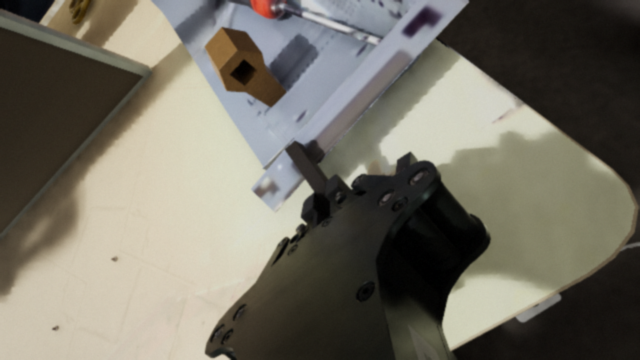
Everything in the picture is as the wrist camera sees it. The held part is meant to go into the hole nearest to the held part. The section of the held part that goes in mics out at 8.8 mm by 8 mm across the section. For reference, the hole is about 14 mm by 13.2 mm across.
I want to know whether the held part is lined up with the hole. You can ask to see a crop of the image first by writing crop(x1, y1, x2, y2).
crop(190, 0, 370, 180)
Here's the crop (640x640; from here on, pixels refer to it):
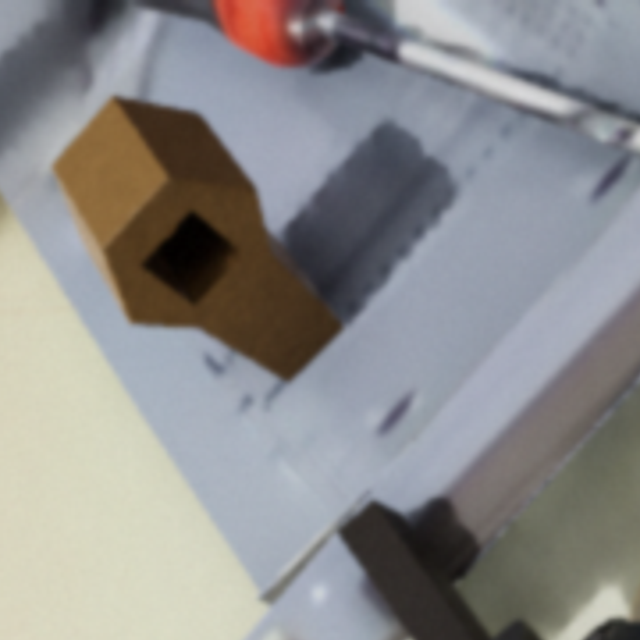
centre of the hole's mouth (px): (193, 259)
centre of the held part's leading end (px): (367, 520)
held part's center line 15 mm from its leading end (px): (420, 596)
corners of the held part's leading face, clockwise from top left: (335, 531), (372, 497), (399, 510), (363, 542)
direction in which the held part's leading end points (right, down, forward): [-0.54, -0.78, 0.32]
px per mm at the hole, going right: 5.6
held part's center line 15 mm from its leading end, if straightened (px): (414, 590)
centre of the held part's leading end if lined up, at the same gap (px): (359, 509)
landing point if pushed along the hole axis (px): (203, 273)
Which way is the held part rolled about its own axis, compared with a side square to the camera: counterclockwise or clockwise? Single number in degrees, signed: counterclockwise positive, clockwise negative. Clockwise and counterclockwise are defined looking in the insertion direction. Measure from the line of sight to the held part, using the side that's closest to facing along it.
+15.7
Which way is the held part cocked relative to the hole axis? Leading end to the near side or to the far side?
near side
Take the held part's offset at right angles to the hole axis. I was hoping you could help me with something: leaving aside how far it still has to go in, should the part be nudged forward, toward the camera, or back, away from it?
forward
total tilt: 9.5°
